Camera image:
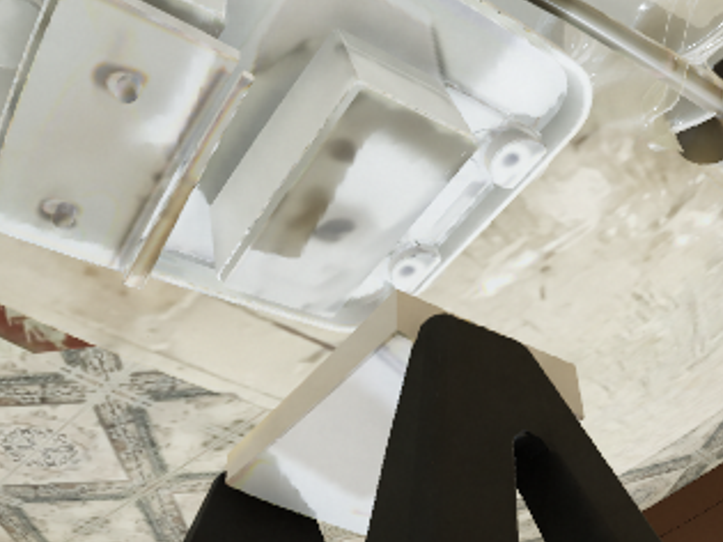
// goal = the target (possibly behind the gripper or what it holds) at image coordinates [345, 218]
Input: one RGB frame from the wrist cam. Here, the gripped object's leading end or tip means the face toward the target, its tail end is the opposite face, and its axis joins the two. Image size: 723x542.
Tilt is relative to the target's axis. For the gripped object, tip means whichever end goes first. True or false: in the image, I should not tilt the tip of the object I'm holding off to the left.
False

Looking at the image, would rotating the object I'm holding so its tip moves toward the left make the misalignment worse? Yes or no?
No

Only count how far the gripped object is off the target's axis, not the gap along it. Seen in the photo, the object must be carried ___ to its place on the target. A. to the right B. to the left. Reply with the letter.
A

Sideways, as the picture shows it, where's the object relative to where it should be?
Too far left

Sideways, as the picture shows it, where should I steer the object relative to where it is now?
Further right

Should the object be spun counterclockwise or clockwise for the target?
Clockwise

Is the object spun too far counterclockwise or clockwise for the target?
Counterclockwise

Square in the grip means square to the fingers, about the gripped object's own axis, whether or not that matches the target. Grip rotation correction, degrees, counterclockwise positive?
-6°

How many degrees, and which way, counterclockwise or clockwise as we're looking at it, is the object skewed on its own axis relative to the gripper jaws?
6 degrees counterclockwise

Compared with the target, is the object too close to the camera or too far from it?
Too far

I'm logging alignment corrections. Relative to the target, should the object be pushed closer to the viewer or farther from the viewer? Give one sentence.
It should be pushed closer to the viewer.
